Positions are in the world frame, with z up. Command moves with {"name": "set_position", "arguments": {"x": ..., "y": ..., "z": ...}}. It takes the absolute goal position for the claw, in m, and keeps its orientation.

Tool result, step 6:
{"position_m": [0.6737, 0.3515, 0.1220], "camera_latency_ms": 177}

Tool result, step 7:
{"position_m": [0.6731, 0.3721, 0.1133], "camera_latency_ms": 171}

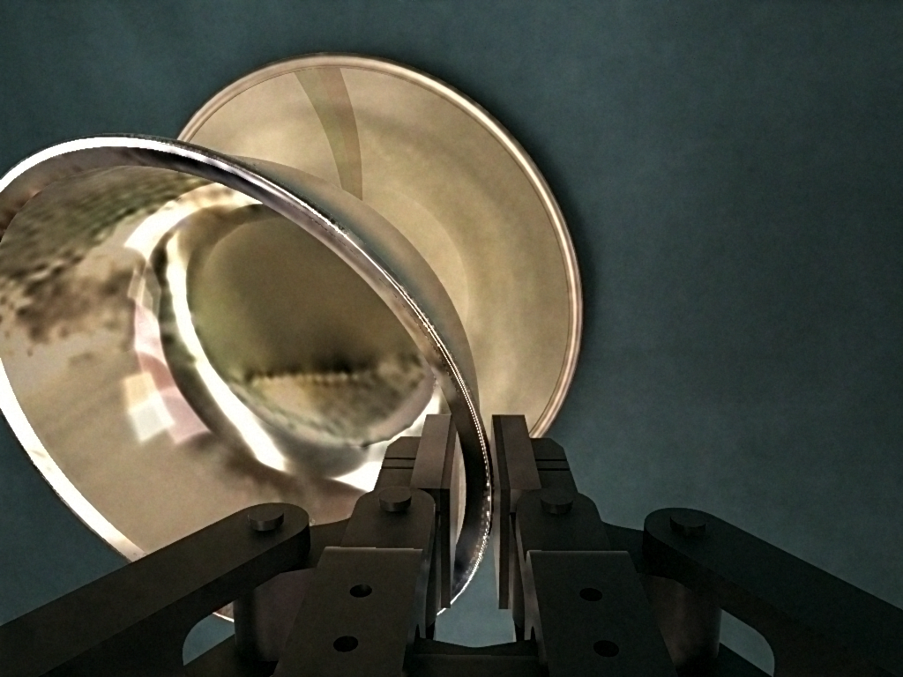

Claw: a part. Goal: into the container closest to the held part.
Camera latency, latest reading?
171 ms

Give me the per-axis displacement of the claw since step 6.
[-0.0006, 0.0206, -0.0087]

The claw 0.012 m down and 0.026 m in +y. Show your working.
Now at [0.6731, 0.3721, 0.1133]
Move by [0.0000, 0.0260, -0.0120]
x: 0.6731 + 0.0000 = 0.6731
y: 0.3721 + 0.0260 = 0.3981
z: 0.1133 - 0.0120 = 0.1013
Answer: {"name": "set_position", "arguments": {"x": 0.6731, "y": 0.3981, "z": 0.1013}}
